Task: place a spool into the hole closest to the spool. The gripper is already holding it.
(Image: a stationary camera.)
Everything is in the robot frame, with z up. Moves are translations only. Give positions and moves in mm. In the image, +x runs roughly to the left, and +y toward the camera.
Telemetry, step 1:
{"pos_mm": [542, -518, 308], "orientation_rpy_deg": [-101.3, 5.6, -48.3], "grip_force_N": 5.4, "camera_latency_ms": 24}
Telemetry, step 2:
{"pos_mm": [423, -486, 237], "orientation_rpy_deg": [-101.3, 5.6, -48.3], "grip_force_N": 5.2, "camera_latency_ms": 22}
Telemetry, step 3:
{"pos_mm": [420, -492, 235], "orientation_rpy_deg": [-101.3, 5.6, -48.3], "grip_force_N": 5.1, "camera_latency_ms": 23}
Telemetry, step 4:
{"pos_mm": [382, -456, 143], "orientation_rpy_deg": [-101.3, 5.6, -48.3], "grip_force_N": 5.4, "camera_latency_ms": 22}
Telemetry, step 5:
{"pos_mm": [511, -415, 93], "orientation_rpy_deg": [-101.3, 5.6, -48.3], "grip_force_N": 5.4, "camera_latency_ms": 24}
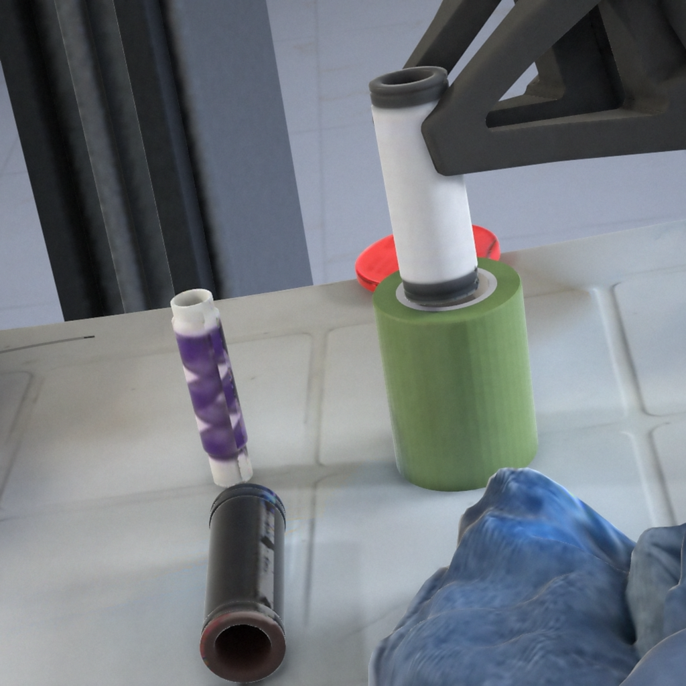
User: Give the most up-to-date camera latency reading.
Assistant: 24 ms
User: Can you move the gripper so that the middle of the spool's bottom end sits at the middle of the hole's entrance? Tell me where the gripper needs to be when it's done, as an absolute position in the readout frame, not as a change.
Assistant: [511, -421, 91]
